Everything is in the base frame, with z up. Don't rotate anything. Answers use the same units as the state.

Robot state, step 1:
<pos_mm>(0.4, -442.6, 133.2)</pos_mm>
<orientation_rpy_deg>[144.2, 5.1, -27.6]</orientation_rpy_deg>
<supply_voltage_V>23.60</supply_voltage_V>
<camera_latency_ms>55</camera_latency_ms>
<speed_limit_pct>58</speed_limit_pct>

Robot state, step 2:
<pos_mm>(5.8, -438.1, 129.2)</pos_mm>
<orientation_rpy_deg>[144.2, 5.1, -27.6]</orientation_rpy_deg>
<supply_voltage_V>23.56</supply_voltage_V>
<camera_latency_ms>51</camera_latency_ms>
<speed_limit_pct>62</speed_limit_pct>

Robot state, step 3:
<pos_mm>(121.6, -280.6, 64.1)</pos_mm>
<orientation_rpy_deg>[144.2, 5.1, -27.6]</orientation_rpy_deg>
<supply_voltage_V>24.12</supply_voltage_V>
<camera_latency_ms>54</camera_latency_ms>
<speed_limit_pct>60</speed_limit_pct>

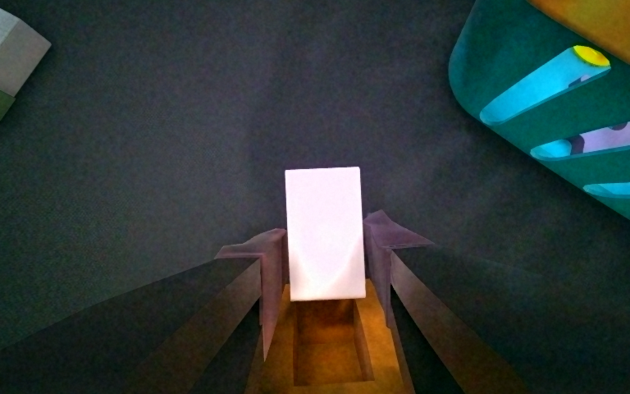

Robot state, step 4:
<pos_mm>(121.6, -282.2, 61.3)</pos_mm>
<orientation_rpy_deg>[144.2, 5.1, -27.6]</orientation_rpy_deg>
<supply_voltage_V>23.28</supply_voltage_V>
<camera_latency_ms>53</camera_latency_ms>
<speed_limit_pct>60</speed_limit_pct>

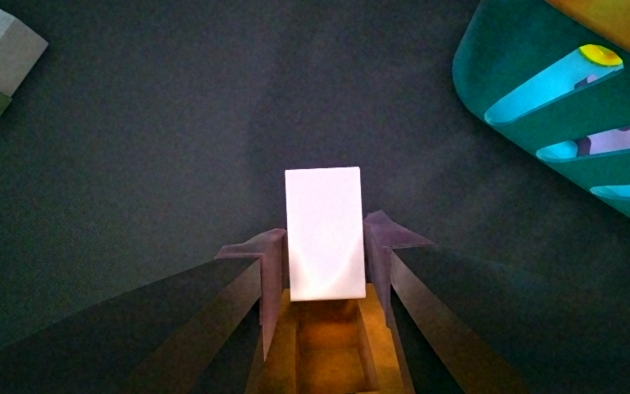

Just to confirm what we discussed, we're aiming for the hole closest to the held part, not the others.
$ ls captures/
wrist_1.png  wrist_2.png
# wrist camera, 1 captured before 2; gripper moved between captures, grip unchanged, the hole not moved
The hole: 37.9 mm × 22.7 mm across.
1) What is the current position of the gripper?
(121.6, -282.2, 61.3)
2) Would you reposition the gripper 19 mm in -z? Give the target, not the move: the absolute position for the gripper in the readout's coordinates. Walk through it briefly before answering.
Now at (121.6, -282.2, 61.3)
Move by (0.0, 0.0, -19.0)
x: 121.6 + 0.0 = 121.6
y: -282.2 + 0.0 = -282.2
z: 61.3 - 19.0 = 42.3
Final answer: (121.6, -282.2, 42.3)
